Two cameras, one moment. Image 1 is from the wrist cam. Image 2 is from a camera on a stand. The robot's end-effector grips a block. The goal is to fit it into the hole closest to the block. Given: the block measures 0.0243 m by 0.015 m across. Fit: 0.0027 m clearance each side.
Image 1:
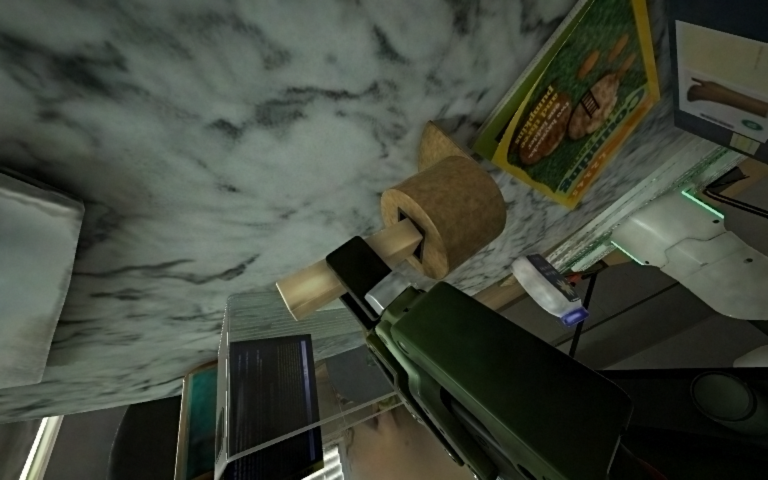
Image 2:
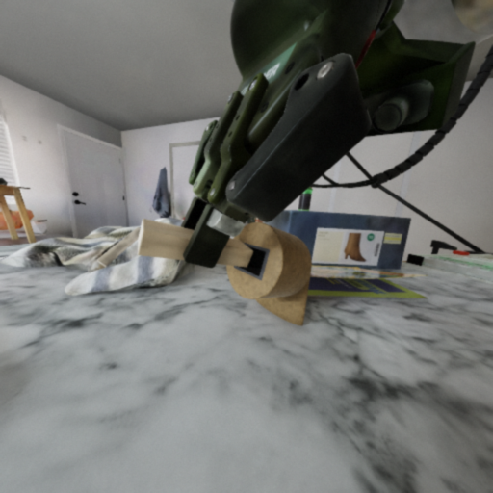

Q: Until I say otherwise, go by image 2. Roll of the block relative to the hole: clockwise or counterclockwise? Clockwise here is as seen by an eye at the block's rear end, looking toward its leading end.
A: clockwise
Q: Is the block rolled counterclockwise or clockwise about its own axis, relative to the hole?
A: clockwise
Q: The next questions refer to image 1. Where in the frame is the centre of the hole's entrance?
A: (410, 236)
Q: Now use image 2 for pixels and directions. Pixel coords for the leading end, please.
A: (243, 253)
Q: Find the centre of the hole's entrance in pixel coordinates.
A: (249, 259)
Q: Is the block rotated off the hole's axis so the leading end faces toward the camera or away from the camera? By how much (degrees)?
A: toward, 7°
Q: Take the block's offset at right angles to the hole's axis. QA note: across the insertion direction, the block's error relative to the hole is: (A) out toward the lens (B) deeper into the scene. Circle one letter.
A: B
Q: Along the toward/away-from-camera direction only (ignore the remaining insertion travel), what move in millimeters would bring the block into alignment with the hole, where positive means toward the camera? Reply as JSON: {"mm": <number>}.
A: {"mm": 6}
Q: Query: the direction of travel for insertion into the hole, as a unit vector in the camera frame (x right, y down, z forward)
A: [0.71, 0.16, 0.69]
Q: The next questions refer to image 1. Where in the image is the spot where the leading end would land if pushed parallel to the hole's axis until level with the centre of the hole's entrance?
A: (414, 234)
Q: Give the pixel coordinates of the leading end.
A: (410, 237)
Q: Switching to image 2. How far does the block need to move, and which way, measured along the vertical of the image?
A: 5 mm toward the bottom
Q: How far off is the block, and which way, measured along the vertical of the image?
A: 5 mm toward the top
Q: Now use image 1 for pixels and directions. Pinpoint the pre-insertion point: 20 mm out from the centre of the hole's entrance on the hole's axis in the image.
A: (385, 253)
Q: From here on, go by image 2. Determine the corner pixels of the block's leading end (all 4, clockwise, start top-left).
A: (240, 240), (254, 251), (247, 267), (234, 254)
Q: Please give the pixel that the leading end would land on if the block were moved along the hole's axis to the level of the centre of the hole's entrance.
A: (246, 253)
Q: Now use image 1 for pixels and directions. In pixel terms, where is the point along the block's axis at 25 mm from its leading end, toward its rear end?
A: (375, 255)
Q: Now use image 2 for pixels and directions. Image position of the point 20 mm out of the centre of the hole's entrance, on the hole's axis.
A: (232, 256)
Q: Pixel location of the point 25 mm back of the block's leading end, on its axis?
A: (218, 248)
